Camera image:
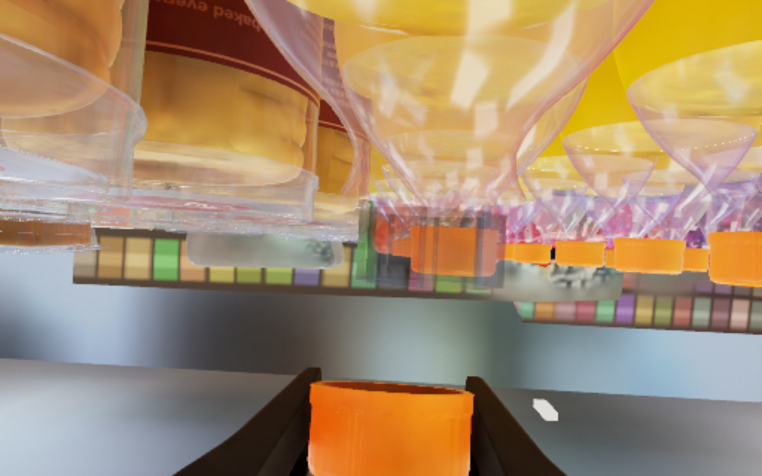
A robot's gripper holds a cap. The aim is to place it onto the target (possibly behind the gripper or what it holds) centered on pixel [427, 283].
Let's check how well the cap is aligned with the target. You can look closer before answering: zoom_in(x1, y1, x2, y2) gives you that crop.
zoom_in(250, 176, 550, 476)
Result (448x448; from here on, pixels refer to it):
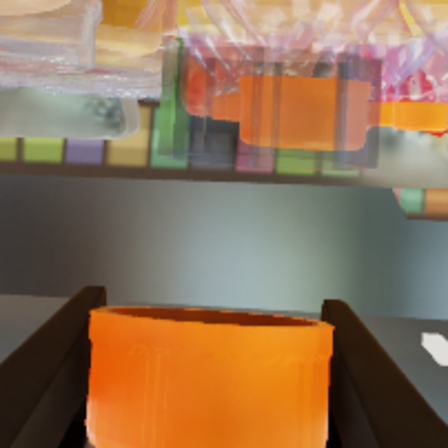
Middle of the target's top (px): (265, 161)
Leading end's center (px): (212, 316)
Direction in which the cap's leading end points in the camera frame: [0.06, -0.98, 0.21]
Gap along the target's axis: 2.10 cm
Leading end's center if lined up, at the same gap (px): (256, 337)
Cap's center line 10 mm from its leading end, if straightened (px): (208, 393)
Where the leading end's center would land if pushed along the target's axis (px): (219, 154)
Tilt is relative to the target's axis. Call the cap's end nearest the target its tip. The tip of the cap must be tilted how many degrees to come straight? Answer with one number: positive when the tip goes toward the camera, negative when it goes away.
+11.1°
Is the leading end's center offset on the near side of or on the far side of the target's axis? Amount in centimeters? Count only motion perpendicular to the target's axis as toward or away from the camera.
Can't tell exactly from this view: somewhere between 0.30 cm to the near side and 1.40 cm to the far side. A closer look or another angle would help.
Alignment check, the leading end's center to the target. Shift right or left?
Right
